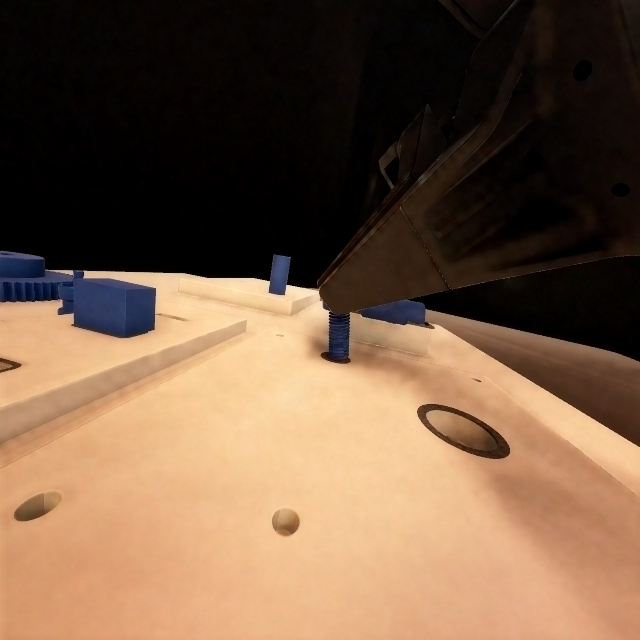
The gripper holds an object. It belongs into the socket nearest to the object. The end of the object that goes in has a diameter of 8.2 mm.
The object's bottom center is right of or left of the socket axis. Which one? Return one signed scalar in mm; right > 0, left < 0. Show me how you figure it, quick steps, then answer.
Bottom at [338, 355], socket at [335, 357]
Gap along the axis ≈ 1.8 mm
Pushed straight in, it lands at [337, 360]
Its miss has a component of 2.7 px right
Scale that way ≈ 2.45 px/mm
Offset = 2.7 / 2.45 = 1.1 mm
So: 1.1
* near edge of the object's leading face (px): [337, 360]
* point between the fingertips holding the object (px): [326, 301]
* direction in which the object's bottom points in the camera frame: [0.00, 0.96, 0.29]
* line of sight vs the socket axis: 71 deg
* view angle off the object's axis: 65 deg
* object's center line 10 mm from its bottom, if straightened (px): [343, 332]
